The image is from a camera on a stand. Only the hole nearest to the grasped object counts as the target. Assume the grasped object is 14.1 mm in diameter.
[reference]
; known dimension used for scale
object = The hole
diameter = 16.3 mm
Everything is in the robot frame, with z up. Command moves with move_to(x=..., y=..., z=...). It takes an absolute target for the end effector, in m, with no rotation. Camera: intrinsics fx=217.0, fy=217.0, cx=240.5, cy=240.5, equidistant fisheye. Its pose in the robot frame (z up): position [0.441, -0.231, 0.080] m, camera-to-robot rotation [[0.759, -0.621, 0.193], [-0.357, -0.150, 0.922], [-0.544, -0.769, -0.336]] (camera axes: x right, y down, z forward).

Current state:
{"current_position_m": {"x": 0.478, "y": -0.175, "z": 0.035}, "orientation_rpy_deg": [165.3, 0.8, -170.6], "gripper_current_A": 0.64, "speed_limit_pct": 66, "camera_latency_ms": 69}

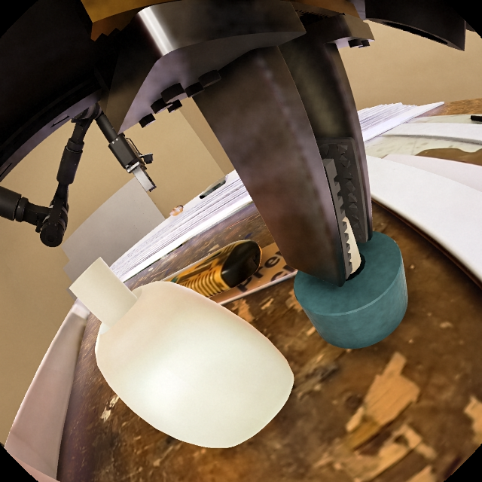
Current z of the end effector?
0.035 m
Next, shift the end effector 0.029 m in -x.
move_to(x=0.449, y=-0.175, z=0.035)
